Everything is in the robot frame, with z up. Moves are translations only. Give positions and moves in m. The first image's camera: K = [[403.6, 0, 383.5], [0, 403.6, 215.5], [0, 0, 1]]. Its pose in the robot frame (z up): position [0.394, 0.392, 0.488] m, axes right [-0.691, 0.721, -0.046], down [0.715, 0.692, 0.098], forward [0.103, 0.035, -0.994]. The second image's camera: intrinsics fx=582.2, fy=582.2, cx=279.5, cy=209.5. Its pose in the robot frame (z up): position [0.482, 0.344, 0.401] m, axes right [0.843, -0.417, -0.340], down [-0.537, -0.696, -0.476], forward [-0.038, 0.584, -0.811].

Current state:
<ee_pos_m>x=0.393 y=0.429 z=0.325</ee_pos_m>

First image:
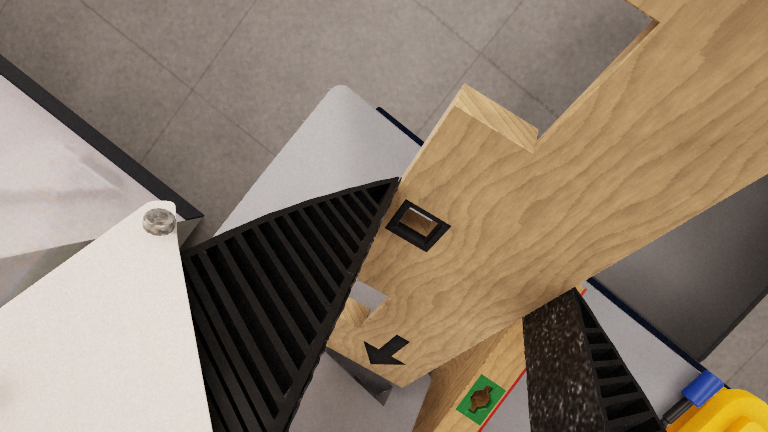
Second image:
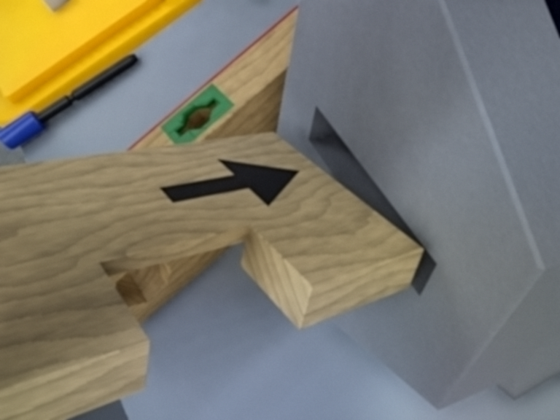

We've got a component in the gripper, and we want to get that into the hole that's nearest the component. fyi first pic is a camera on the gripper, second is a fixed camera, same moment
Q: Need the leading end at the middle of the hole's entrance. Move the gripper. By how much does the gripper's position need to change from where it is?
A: x=0.010 y=0.000 z=-0.005
